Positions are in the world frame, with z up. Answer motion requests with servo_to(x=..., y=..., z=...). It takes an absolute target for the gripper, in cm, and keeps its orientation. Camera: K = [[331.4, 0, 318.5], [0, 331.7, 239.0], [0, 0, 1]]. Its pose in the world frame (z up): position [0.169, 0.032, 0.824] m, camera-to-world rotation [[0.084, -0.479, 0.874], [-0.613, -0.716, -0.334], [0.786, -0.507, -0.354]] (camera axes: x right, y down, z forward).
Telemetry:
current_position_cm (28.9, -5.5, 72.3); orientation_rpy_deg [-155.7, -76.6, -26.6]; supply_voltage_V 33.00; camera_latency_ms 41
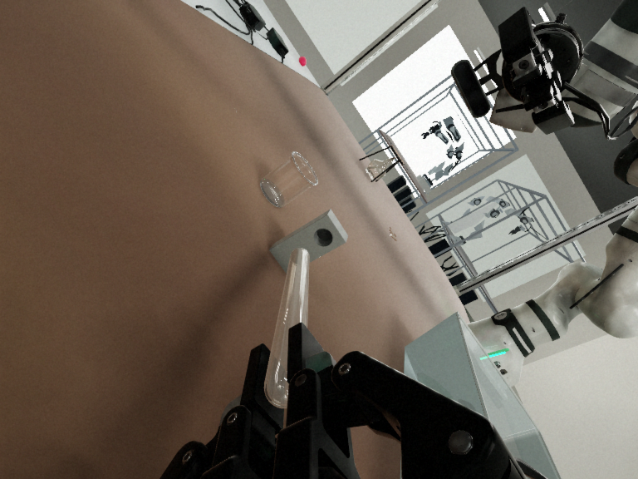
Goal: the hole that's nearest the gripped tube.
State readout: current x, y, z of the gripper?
(28.9, -5.5, 72.3)
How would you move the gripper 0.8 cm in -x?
servo_to(x=28.1, y=-5.5, z=72.3)
